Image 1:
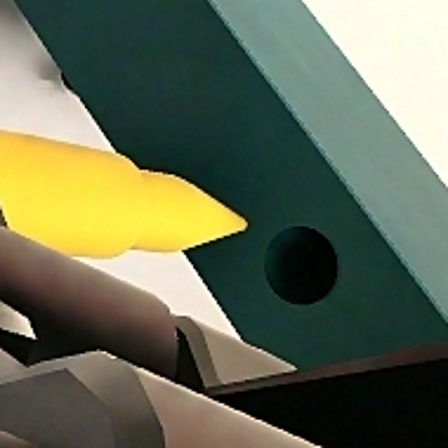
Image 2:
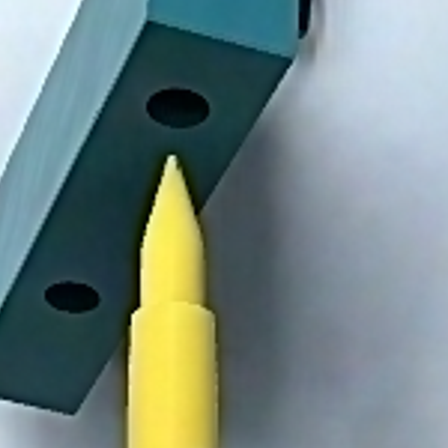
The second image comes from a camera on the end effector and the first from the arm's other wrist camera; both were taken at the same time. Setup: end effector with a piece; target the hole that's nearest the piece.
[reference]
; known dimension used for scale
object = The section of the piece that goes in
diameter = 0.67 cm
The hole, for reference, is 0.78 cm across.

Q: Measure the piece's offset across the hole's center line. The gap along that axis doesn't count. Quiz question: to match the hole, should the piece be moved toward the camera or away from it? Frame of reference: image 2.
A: Toward it

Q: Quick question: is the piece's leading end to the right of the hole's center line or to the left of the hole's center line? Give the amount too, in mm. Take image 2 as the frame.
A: Left, 0.2 mm

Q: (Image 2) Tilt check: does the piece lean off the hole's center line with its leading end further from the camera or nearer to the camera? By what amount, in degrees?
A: Nearer, 10.0°

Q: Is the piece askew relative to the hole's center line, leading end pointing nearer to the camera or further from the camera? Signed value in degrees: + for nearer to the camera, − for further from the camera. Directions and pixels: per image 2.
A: +10.0

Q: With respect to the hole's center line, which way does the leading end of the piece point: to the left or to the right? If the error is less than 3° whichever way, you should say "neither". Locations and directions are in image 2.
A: Left

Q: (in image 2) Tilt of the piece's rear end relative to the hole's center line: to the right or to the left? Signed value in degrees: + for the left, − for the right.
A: -4.2

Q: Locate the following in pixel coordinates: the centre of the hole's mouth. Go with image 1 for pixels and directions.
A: [300, 265]

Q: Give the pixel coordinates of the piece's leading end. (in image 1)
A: [244, 224]

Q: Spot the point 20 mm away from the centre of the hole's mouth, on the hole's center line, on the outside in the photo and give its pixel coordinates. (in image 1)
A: [212, 261]

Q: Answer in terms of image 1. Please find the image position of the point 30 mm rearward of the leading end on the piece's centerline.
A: [49, 197]

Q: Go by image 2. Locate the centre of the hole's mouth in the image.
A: [178, 108]

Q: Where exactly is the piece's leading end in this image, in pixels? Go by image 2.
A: [172, 154]

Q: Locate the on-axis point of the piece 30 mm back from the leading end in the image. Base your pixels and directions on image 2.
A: [172, 380]

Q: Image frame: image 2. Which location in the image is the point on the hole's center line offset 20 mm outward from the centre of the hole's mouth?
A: [167, 242]

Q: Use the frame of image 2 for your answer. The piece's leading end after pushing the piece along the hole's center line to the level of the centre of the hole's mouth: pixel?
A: [174, 139]

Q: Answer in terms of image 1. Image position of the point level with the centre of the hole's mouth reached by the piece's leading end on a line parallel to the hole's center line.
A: [254, 225]
